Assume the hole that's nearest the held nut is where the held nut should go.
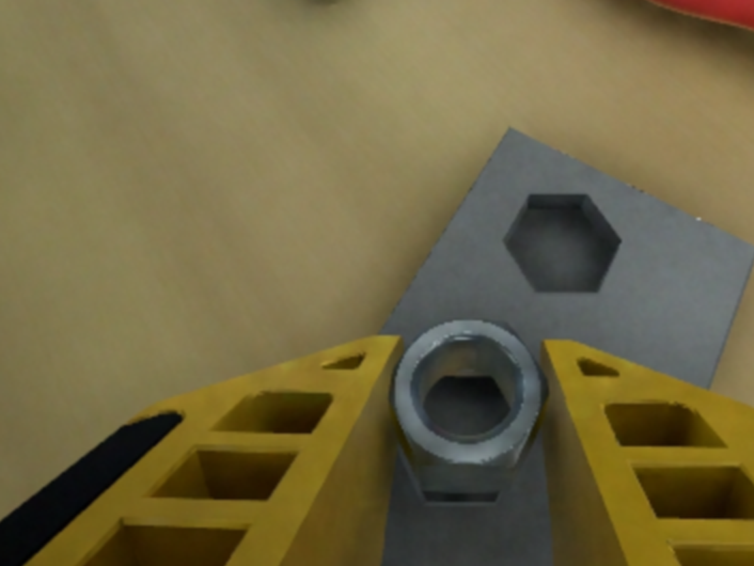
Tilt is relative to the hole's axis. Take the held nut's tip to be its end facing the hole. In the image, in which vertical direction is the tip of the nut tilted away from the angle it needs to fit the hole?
Down
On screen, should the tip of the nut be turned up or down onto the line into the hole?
up
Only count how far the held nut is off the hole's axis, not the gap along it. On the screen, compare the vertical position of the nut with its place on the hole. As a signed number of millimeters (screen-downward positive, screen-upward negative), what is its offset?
-2.2 mm
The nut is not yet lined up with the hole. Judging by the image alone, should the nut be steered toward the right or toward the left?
Toward the left
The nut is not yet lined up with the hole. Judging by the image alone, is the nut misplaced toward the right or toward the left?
Toward the right
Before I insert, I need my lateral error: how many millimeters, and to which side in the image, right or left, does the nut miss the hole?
1.7 mm, right
